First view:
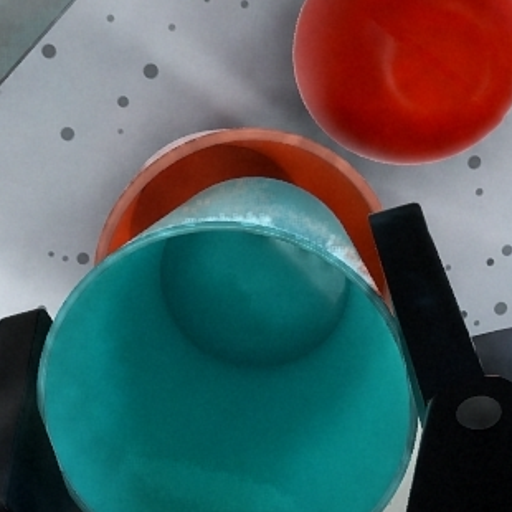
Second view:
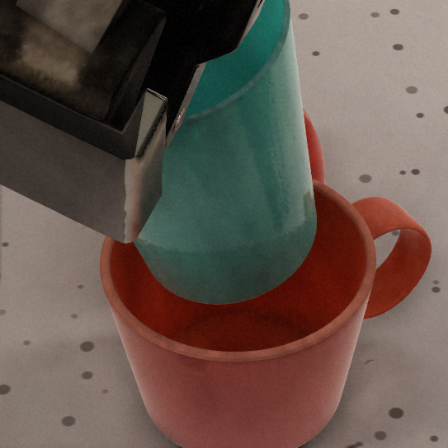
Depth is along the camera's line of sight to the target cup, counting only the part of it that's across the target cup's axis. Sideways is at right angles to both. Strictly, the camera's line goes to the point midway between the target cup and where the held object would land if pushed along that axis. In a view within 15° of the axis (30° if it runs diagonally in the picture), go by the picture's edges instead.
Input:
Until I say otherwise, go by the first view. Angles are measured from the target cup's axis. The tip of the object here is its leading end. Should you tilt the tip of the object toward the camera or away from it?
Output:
toward
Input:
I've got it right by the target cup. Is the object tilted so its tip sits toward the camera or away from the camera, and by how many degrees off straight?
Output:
Tip away from the camera, 8.0°
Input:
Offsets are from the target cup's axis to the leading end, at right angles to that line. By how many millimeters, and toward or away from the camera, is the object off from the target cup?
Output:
2.0 mm toward the camera.
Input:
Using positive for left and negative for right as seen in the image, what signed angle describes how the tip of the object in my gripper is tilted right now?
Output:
-10.6°
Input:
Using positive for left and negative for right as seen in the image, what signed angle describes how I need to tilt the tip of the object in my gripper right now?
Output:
10.6°
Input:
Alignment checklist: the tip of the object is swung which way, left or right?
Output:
right
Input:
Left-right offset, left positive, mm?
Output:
-1.9 mm
